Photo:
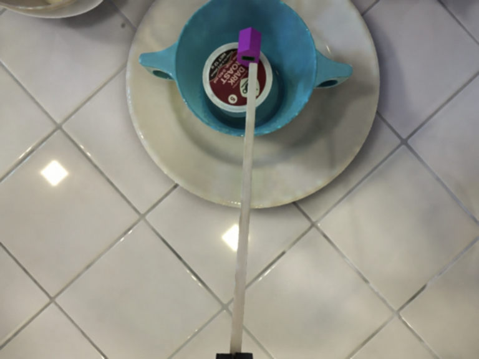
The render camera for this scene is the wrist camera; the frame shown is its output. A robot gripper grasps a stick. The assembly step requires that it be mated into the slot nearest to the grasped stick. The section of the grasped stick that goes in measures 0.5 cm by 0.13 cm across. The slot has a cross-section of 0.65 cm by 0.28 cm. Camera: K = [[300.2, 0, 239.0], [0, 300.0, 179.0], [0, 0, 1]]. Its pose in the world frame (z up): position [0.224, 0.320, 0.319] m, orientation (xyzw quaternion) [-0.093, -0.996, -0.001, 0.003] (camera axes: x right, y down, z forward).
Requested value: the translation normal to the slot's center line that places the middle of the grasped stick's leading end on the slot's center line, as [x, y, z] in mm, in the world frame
[3.4, -0.3, -1.7]
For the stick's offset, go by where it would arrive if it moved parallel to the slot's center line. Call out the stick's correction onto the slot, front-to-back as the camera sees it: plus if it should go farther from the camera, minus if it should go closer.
+1.7 mm
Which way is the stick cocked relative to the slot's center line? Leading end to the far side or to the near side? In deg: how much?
Near side, 0.7°
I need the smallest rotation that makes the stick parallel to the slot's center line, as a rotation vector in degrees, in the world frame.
[1, 0, -1]
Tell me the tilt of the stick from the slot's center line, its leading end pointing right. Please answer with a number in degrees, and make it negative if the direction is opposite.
-0.7
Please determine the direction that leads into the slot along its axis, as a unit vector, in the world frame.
[-0.26, -0.91, -0.33]
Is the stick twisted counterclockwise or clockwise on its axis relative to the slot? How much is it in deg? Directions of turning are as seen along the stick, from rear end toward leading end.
Hard to tell from this view: probably between 33.0° clockwise and 6.0° counterclockwise. I'd look again from closer, or from another side.
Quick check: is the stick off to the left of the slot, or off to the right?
It's off to the right.
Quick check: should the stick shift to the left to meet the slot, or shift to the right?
It should shift to the left.
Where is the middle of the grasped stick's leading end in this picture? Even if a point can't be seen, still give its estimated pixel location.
(253, 63)
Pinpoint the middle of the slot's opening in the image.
(248, 58)
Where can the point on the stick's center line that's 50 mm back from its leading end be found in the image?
(248, 140)
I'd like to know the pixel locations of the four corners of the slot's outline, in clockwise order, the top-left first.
(242, 56), (253, 57), (253, 60), (242, 59)
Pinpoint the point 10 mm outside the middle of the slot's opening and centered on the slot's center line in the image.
(246, 72)
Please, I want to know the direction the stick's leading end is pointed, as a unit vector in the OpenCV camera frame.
[0.07, -0.95, 0.32]
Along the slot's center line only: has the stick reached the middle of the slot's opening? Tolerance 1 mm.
No
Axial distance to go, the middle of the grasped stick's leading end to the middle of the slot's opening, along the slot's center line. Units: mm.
4.9 mm
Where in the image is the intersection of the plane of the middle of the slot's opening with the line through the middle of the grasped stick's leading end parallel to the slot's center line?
(253, 56)
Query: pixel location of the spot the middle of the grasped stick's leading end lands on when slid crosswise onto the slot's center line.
(247, 65)
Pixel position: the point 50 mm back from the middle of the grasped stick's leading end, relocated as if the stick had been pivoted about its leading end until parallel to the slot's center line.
(247, 140)
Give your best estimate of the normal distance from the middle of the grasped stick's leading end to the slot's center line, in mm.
3.8 mm
